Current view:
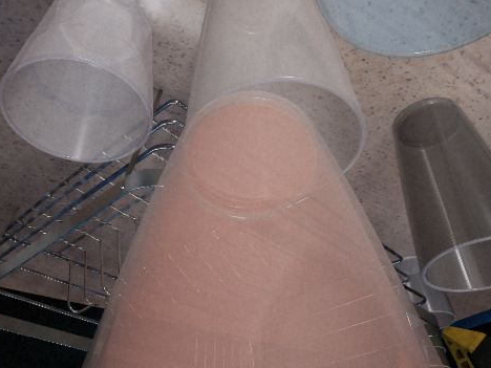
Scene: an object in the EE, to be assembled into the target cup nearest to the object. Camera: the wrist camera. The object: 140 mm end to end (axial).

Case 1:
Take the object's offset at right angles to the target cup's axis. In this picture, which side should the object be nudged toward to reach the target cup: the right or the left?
It should be nudged toward the right.
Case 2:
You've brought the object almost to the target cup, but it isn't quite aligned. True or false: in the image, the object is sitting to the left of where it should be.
True
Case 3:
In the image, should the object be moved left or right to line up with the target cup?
Right
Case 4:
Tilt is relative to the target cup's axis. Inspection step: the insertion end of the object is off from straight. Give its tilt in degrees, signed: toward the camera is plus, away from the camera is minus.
-17°
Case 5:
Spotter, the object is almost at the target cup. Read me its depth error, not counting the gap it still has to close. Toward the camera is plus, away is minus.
+13 mm
